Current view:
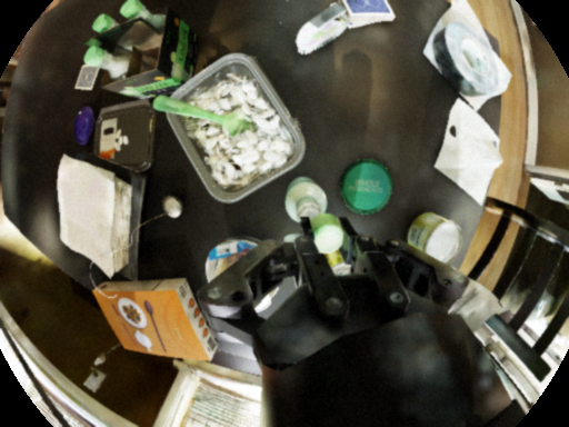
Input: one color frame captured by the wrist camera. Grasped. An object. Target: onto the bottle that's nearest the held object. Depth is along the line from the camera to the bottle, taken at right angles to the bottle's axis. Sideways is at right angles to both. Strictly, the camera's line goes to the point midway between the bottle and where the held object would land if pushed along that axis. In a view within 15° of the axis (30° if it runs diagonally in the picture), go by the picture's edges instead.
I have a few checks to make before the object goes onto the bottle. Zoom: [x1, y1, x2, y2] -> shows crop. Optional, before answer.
[250, 160, 370, 280]
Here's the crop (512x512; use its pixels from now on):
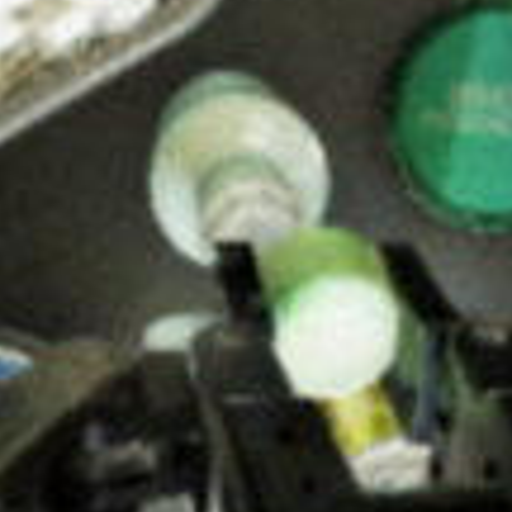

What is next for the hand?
Swing the object's back end 10° toward the viewer, pivoting on its leading end. Move the object 0.71 cm to the left and 0.60 cm toward the viewer. Then guide it straight on.

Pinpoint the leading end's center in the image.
(313, 288)

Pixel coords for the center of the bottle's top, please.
(259, 250)

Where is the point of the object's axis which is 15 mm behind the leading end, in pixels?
(328, 330)

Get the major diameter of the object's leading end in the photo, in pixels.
137 px

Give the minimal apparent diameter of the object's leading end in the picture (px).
118 px

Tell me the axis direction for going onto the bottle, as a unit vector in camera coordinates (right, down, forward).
[0.04, -0.24, 0.97]

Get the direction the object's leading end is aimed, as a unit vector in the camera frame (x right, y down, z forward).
[-0.01, -0.41, 0.91]

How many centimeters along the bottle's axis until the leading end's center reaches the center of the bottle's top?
Unclear at this size: about 0.20 to 2.10 cm. A closer look would help.

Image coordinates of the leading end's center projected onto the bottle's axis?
(266, 273)

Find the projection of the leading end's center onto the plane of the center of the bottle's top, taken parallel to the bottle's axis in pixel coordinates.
(303, 265)

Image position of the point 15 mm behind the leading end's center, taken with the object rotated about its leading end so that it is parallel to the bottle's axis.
(325, 316)
